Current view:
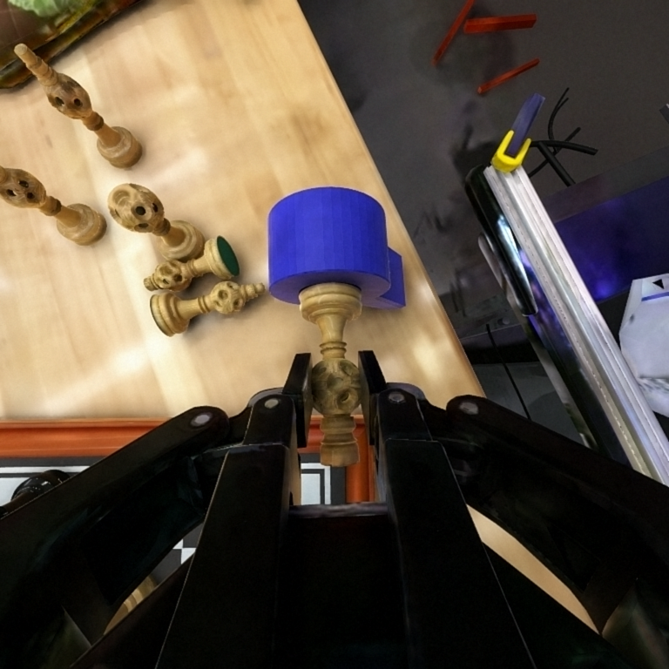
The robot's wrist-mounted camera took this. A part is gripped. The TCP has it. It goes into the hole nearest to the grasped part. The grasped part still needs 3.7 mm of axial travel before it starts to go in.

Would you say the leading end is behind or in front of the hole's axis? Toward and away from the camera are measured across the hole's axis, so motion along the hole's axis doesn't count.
in front
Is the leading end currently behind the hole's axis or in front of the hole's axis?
in front
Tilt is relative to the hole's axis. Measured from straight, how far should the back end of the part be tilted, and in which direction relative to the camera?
9°, away from the camera
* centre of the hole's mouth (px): x=330, y=292
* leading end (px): x=330, y=297
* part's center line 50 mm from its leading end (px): x=335, y=400
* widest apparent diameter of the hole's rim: 63 px
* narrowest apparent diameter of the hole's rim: 18 px
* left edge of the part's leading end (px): x=299, y=298
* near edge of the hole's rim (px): x=329, y=282
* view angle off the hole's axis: 74°
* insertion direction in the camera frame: [-0.05, -0.99, 0.12]
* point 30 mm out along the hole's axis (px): x=332, y=350
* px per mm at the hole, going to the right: 1.9
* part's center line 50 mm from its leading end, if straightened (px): x=335, y=399
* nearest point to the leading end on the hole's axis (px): x=330, y=299
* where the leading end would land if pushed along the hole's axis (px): x=330, y=290
